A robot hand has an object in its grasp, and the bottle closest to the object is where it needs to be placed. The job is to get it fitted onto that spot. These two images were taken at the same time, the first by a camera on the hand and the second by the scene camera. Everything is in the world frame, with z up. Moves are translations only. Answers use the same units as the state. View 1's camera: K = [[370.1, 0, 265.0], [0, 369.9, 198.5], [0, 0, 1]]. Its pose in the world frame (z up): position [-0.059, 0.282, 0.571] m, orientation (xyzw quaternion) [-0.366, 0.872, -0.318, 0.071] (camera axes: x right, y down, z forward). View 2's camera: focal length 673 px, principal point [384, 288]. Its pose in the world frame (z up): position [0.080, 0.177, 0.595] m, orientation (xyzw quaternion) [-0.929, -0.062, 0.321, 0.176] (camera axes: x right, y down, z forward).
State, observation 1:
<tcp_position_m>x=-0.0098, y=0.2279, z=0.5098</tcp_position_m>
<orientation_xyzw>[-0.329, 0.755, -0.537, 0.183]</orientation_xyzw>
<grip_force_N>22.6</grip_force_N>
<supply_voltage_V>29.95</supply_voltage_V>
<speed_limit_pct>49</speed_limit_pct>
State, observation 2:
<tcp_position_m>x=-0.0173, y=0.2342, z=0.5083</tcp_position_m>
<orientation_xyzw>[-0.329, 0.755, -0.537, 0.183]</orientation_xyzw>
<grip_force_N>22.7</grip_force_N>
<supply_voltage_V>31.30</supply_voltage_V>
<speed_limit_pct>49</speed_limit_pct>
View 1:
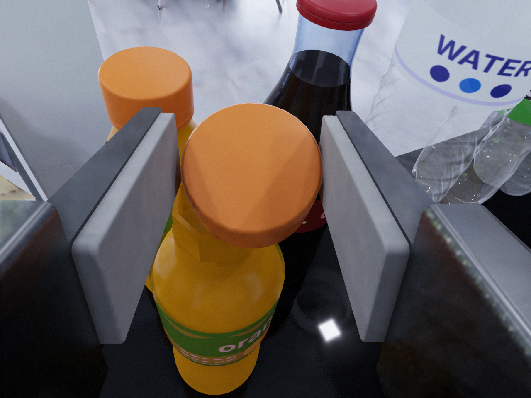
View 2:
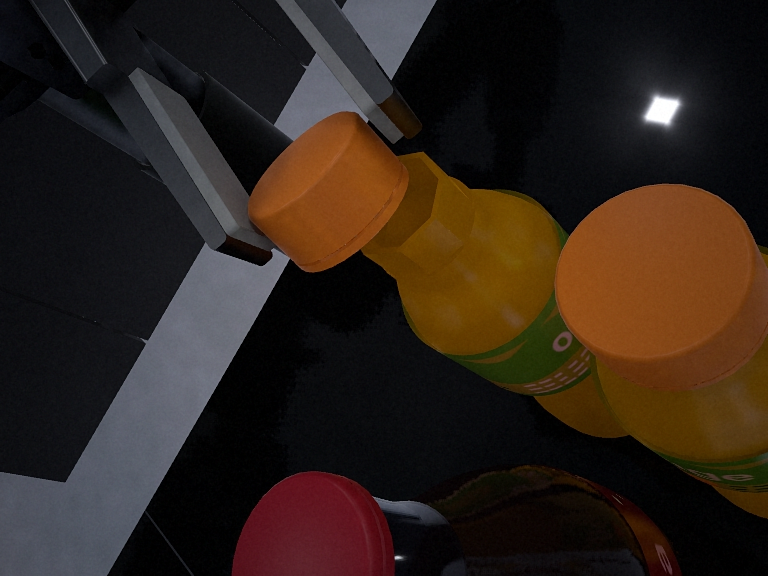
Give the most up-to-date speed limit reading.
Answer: 49%
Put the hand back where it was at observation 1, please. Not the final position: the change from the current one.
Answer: x=0.0075, y=-0.0063, z=0.0015
